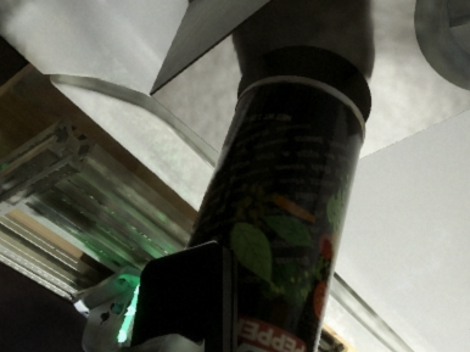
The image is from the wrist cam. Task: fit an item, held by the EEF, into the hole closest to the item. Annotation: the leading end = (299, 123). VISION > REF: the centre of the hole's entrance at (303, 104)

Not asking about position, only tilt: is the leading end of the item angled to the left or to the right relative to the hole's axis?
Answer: right

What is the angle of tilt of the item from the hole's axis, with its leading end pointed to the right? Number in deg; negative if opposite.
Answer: 5

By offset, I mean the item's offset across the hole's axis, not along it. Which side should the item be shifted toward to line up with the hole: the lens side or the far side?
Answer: the far side

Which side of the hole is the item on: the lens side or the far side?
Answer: the lens side

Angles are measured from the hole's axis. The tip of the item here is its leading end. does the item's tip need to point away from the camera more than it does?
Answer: yes

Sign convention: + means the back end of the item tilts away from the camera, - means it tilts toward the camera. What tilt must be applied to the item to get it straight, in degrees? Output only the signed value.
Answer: -9

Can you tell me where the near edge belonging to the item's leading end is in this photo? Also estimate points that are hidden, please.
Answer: (306, 76)

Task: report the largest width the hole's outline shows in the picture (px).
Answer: 134

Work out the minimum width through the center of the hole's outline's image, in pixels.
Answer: 106

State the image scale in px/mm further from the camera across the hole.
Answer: 2.4

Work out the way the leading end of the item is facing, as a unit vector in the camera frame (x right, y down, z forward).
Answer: [0.27, -0.85, 0.45]

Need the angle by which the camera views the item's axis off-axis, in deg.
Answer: 52

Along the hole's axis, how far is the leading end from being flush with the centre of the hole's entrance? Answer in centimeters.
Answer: 1.20 cm

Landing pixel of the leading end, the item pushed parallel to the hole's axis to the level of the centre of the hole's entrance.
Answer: (304, 97)

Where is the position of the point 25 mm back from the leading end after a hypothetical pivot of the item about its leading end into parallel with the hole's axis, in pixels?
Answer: (289, 184)

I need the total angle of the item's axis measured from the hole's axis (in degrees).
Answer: 10
